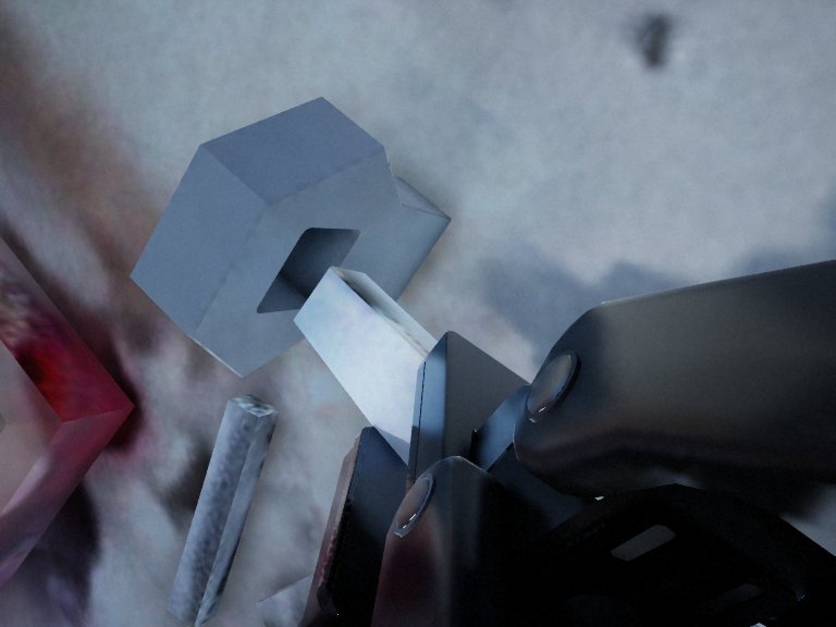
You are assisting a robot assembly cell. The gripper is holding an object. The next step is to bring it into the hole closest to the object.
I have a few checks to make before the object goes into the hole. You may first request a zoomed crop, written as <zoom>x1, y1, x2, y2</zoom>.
<zoom>200, 170, 490, 460</zoom>
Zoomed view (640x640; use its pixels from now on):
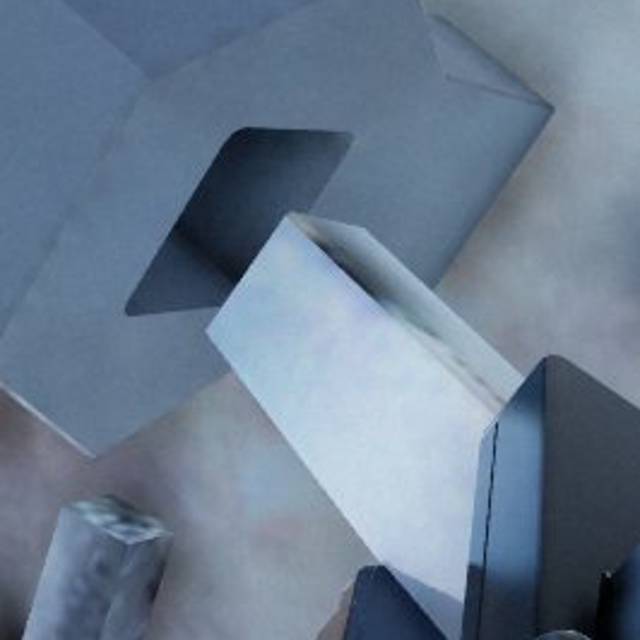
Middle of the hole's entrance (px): x=242, y=221
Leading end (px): x=283, y=274
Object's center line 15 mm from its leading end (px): x=414, y=419
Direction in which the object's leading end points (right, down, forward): [-0.64, -0.67, 0.37]
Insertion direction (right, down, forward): [-0.71, -0.63, 0.31]
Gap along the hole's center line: 7 mm
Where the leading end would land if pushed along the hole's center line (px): x=220, y=217
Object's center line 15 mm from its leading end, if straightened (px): x=431, y=408

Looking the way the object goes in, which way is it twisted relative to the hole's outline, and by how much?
Clockwise, 6°

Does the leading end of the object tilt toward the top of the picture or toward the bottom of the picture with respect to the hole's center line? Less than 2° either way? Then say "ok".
Up

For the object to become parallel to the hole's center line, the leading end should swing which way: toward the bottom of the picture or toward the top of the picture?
Down

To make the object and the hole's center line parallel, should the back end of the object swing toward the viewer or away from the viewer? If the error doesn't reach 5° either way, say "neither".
neither

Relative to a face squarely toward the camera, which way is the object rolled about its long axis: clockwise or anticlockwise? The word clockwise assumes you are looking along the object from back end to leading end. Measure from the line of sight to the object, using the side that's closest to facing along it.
Anticlockwise

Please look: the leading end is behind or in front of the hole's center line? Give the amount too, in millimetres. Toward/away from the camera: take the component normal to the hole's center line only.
3 mm in front

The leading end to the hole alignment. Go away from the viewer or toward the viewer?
Away
